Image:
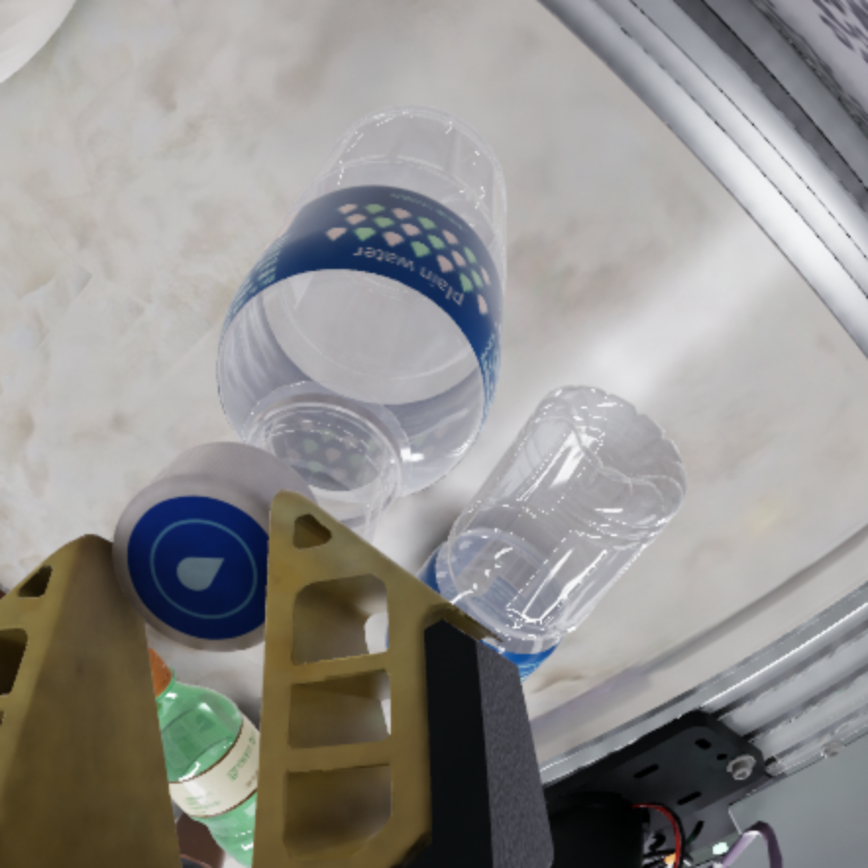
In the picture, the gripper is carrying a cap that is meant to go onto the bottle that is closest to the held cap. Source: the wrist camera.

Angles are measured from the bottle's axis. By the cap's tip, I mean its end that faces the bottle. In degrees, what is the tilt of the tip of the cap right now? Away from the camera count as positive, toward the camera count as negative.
+16°

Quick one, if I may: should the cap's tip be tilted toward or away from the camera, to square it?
Toward

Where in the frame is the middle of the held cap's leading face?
(232, 529)

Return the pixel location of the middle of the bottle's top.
(301, 518)

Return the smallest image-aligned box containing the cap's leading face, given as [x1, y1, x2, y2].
[144, 441, 325, 612]

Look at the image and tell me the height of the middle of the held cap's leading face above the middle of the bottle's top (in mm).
11.4 mm

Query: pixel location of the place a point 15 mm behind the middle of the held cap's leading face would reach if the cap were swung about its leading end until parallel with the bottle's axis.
(202, 592)

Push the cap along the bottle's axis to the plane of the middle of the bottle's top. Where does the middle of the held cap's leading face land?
(252, 487)

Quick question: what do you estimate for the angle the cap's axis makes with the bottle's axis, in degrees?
17°

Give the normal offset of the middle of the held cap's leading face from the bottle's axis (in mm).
10.3 mm
